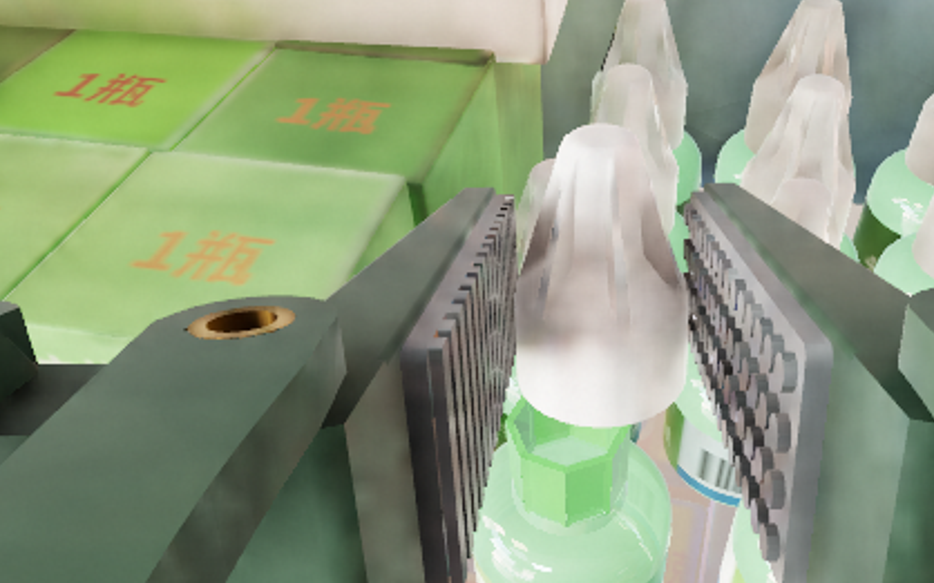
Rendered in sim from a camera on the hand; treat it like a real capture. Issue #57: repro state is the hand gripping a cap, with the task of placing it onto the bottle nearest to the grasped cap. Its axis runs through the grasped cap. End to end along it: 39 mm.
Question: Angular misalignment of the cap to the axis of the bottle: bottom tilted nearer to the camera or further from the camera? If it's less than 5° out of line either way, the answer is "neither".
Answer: Nearer
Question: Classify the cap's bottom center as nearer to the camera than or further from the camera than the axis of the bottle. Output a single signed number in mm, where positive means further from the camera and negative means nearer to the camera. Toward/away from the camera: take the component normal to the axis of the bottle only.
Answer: 0.6
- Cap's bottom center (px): (601, 372)
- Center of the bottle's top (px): (568, 422)
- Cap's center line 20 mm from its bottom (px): (600, 264)
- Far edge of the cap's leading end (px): (600, 324)
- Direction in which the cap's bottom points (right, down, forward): [0.03, 0.77, 0.63]
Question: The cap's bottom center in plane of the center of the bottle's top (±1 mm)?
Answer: No
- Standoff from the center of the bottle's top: 11.9 mm
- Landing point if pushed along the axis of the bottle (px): (599, 419)
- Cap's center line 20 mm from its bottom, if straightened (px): (604, 276)
